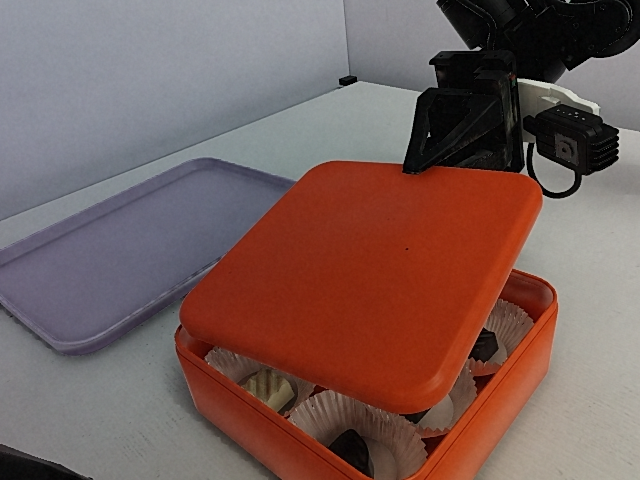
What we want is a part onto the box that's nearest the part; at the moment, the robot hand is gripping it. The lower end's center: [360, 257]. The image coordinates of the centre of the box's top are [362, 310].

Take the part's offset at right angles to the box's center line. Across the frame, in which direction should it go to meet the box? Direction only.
left
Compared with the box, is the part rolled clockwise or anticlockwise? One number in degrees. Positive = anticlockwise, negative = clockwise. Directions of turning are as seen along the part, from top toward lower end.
8
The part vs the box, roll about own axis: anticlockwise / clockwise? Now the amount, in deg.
anticlockwise, 8 degrees
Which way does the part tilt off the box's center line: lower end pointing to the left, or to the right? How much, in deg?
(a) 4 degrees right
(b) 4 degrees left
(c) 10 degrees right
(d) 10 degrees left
c
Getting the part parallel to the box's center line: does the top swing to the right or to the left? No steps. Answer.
right
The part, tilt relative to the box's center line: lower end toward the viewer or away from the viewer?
away
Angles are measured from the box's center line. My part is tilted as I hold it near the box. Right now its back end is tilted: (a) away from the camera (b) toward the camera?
b
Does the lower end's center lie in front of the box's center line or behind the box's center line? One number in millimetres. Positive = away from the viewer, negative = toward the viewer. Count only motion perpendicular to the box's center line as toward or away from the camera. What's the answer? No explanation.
24.6
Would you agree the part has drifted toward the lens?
No
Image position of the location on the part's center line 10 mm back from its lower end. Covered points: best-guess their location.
[356, 245]
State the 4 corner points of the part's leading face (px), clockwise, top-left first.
[322, 167], [553, 185], [432, 429], [168, 328]
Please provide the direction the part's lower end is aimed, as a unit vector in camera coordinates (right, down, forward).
[0.29, 0.76, 0.58]
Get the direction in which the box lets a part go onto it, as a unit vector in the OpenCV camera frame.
[0.12, 0.84, 0.53]
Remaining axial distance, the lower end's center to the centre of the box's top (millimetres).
23.7 mm
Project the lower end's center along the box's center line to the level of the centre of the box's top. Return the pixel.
[363, 286]
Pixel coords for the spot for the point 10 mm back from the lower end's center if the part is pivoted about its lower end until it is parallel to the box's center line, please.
[359, 244]
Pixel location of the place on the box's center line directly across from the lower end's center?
[359, 280]
